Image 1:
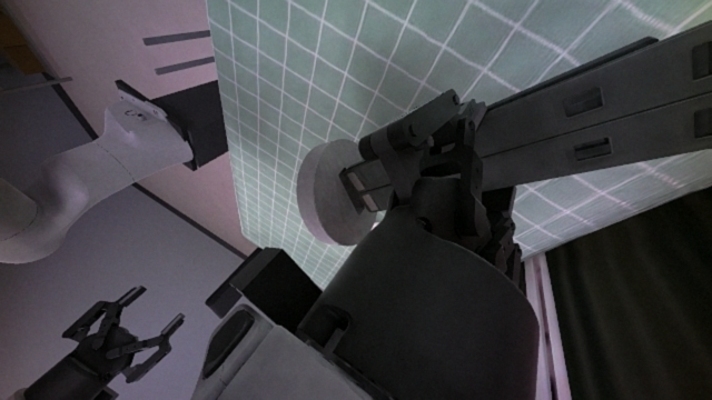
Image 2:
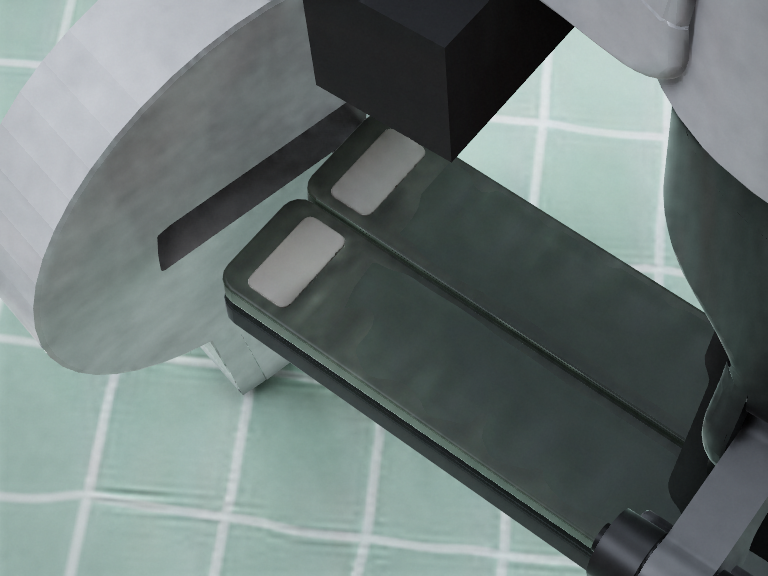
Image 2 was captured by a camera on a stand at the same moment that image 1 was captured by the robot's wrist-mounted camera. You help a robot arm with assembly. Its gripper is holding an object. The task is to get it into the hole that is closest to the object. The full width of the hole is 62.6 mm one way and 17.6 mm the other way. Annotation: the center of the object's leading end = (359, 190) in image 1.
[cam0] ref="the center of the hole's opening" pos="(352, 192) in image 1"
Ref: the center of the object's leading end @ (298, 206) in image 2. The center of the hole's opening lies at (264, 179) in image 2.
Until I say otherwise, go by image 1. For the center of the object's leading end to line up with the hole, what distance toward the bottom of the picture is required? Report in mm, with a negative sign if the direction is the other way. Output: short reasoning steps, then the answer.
Leading end at (359, 190), hole at (352, 192)
Gap along the axis ≈ 10.5 mm
Pushed straight in, it lands at (352, 191)
Its miss has a component of 1.3 px toward the top of the picture
Scale that way ≈ 0.82 px/mm
Offset = 1.3 / 0.82 = 1.6 mm
Answer: 1.6

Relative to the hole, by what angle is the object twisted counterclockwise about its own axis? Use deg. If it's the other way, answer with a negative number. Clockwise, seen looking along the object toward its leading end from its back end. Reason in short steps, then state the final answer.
Across its leading end, its midline runs from (345, 170) to (371, 208)
Matched to the hole, that would run from (345, 171) to (371, 208)
So it's rolled about 1° clockwise
Answer: -1

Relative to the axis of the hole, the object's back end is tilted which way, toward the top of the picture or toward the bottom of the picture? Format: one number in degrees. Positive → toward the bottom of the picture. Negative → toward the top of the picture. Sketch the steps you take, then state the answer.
Leading end at (359, 190)
50 mm back along its center line: (393, 180)
If it were straight, that would be at (397, 187)
The difference has a component of 7.1 px toward the top of the picture
At about 0.96 px/mm, that's 7.1 / 0.96 = 7.4 mm
Its back end leans asin(7.4 / 50) = 9° that way, so its leading end points toward the bottom of the picture
Answer: -9

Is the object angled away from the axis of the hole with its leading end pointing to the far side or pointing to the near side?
Far side
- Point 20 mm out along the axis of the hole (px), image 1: (366, 191)
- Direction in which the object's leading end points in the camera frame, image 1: [-0.69, 0.18, 0.70]
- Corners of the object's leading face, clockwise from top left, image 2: (373, 108), (373, 144), (221, 307), (216, 274)
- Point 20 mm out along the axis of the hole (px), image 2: (319, 237)
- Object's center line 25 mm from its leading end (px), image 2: (383, 262)
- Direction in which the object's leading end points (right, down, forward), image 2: [-0.79, -0.53, 0.30]
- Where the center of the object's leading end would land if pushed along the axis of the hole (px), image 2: (270, 176)
